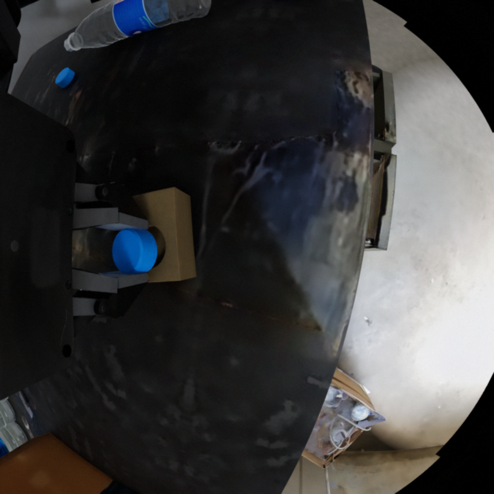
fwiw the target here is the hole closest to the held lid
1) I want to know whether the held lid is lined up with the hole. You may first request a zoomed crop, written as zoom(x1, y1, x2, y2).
zoom(80, 190, 190, 300)
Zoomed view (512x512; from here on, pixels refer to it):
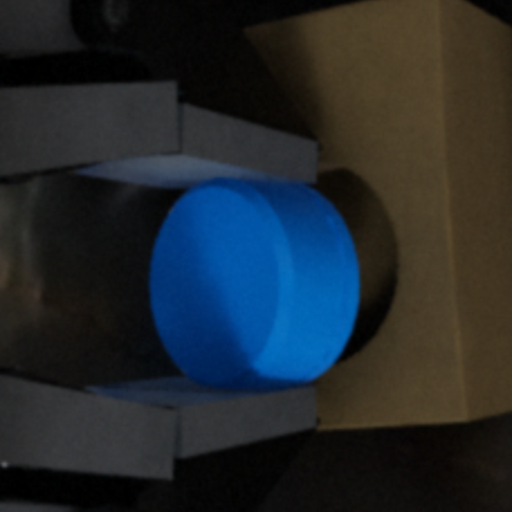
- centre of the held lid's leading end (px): (284, 283)
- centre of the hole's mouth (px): (310, 264)
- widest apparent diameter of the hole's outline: 206 px
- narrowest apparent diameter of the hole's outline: 168 px
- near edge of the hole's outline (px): (398, 267)
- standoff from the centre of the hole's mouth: 6.9 mm
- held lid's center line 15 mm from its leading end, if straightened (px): (224, 282)
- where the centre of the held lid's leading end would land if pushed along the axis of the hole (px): (309, 284)
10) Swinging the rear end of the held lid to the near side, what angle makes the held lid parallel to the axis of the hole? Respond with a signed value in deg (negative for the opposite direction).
+8
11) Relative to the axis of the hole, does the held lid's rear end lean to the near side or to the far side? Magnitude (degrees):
far side, 8°
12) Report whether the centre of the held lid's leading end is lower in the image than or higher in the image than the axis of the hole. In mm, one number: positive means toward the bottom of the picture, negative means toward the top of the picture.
+3.0
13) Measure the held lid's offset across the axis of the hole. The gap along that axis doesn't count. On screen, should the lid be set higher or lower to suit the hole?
higher
